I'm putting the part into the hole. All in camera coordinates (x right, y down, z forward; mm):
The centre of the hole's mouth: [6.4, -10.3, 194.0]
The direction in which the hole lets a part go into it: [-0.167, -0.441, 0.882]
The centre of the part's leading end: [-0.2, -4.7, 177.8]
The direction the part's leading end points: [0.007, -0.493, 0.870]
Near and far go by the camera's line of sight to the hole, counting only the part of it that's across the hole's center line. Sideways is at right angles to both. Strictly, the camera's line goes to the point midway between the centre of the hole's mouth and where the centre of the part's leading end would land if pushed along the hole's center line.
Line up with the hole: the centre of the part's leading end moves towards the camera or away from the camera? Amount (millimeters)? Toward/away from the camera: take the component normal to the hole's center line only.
6 mm away
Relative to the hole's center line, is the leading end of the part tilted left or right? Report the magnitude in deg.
10° right
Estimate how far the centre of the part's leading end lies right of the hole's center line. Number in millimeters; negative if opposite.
-8
